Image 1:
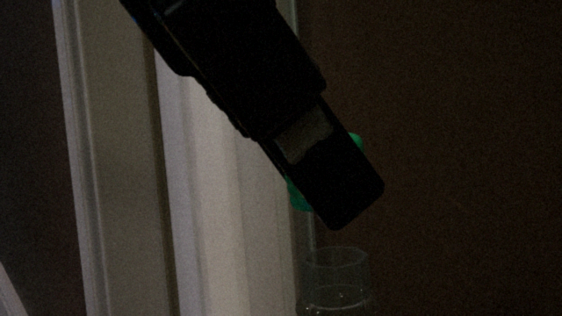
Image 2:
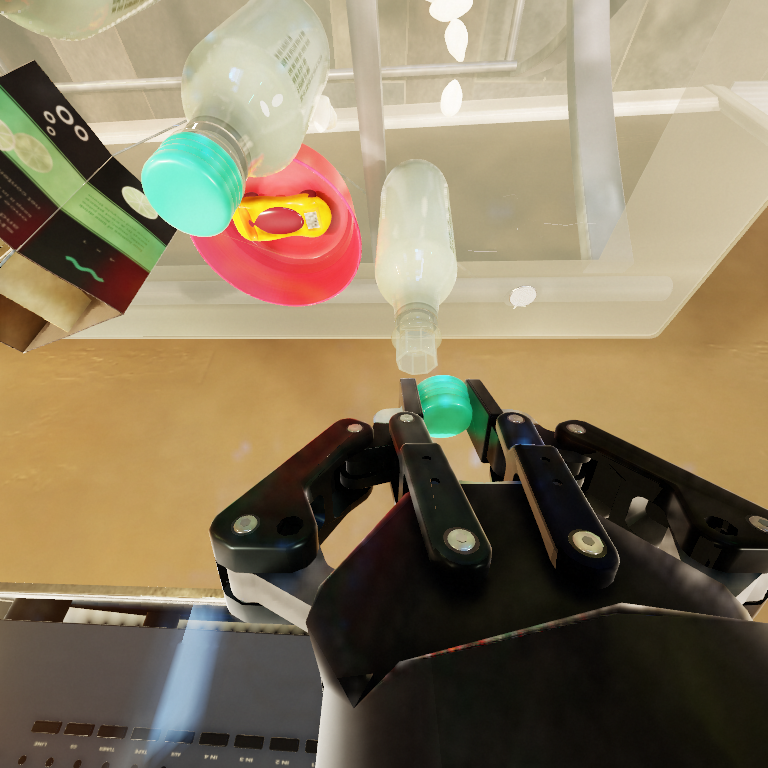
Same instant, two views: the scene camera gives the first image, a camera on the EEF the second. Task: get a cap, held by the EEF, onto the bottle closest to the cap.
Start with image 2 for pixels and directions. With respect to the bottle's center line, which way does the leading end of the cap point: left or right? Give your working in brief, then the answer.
Leading end at [439, 393]
10 mm back along its center line: [442, 410]
If it were straight, that would be at [440, 412]
The difference has a component of 1.8 px right
At about 2.25 px/mm, that's 1.8 / 2.25 = 0.8 mm
Its back end leans asin(0.8 / 10) = 5° that way, so its leading end points left
Final answer: left

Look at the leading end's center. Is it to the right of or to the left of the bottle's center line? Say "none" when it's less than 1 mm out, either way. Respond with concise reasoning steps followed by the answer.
Leading end at [439, 393], bottle at [416, 362]
Gap along the axis ≈ 15.3 mm
Pushed straight on, it lands at [438, 367]
Its miss has a component of 21.0 px right
Scale that way ≈ 2.06 px/mm
Offset = 21.0 / 2.06 = 10.2 mm
Final answer: right

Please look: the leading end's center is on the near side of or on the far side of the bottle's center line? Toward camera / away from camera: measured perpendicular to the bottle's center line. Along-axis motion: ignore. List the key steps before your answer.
Image 2: leading end at [439, 393], bottle at [416, 362]
Image 1: leading end at [333, 197], bottle at [334, 256]
Let g be the gap along the axis, d the offset away from image 2's camera, and s the offset to the right in image 2
s ≈ 10.2 mm
In image 2 it looks 14.7 mm out along the axis: 0.78 g + 0.62 d - 0.02 s = 14.7
In image 1 it looks 0.9 mm across the axis (right is positive): 0.94 d - 0.35 s = 0.9
Solving: g = 15.3 mm, d = 4.8 mm
Final answer: far side

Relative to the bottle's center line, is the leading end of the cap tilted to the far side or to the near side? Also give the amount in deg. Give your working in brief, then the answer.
Leading end at [439, 393]
10 mm back along its center line: [442, 410]
If it were straight, that would be at [440, 412]
The difference has a component of 1.8 px to the near side
At about 1.14 px/mm, that's 1.8 / 1.14 = 1.6 mm
Its back end leans asin(1.6 / 10) = 9° that way, so its leading end points to the far side
Final answer: far side, 9°
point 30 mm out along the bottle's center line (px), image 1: [328, 162]
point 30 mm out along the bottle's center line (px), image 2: [417, 416]
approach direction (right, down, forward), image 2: [0.04, -0.82, 0.57]
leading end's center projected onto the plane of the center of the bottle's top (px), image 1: [336, 244]
